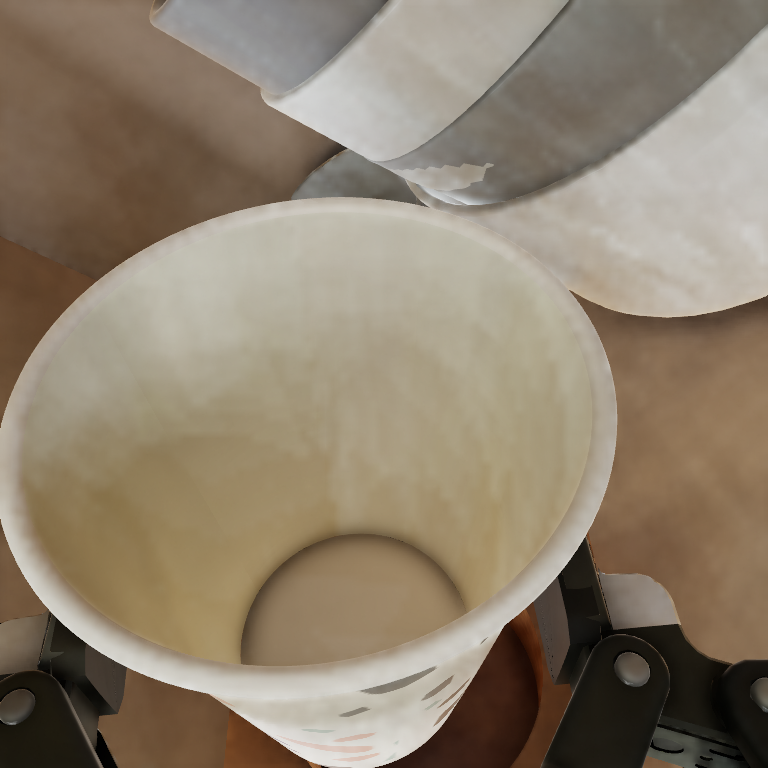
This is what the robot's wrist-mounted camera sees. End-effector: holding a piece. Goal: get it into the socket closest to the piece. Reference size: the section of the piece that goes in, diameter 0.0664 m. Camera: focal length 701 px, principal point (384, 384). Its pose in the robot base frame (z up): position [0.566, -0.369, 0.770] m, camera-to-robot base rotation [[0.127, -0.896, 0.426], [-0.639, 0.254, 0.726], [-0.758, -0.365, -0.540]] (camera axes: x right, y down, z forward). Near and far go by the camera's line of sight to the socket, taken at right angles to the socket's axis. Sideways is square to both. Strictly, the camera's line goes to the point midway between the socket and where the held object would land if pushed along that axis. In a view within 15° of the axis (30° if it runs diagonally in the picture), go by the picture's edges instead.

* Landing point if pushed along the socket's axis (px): (360, 653)

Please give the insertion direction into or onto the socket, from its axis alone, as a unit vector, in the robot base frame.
[-0.21, 0.63, -0.75]

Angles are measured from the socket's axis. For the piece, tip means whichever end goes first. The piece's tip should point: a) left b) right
b
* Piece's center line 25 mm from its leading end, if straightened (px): (339, 611)

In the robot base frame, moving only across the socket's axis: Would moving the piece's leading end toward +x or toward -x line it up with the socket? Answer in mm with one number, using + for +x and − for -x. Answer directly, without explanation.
-1.2
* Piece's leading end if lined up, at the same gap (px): (408, 656)

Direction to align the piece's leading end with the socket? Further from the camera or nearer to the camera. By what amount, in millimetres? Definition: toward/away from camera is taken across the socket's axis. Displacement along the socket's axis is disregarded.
8.5 mm nearer

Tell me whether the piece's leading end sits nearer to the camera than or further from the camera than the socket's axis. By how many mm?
8.5 mm further
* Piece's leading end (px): (356, 645)

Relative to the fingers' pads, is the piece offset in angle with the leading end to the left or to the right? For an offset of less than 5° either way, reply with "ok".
ok
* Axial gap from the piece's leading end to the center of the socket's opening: 5.9 mm

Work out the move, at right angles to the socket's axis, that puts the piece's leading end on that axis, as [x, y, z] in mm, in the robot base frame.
[-1.2, -10.9, -8.9]
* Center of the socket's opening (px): (410, 663)
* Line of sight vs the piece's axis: 20°
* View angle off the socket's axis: 18°
